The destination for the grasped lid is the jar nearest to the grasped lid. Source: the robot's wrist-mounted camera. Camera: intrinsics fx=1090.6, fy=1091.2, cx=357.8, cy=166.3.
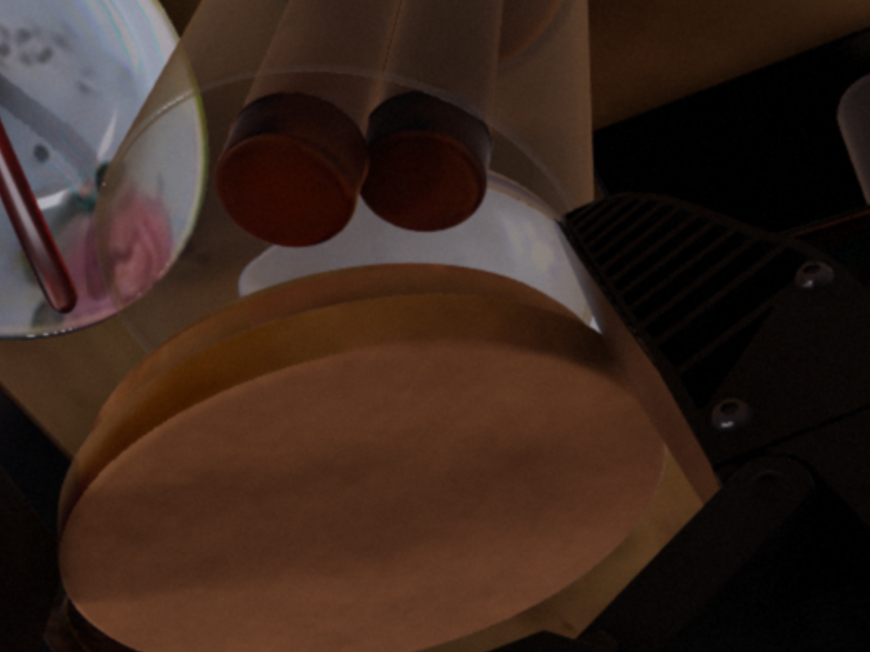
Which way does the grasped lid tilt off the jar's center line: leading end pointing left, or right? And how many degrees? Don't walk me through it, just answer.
20.1° left

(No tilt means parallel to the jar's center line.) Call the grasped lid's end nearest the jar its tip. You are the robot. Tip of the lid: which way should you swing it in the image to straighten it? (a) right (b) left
a

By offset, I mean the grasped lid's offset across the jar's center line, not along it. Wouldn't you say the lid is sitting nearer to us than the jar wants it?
No

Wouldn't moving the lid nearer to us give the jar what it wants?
Yes

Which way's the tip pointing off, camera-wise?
Toward the camera.

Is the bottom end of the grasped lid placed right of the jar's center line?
yes

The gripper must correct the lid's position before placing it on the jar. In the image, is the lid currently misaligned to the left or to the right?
To the right

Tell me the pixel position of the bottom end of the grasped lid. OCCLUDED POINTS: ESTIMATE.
(352, 432)

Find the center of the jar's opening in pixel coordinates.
(338, 282)

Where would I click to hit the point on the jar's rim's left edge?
(99, 229)

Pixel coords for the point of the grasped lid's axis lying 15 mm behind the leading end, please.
(368, 508)

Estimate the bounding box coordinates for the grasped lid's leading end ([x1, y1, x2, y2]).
[91, 259, 595, 561]

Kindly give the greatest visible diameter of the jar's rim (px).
490

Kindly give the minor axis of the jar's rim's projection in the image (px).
360

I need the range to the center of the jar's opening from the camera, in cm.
21.3 cm

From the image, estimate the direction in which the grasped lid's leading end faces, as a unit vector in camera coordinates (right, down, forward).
[-0.19, -0.67, 0.71]

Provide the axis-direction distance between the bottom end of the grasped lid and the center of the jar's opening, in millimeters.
27.6

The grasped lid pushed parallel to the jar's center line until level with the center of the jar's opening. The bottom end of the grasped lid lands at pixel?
(373, 324)

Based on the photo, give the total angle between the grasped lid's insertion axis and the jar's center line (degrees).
20.5
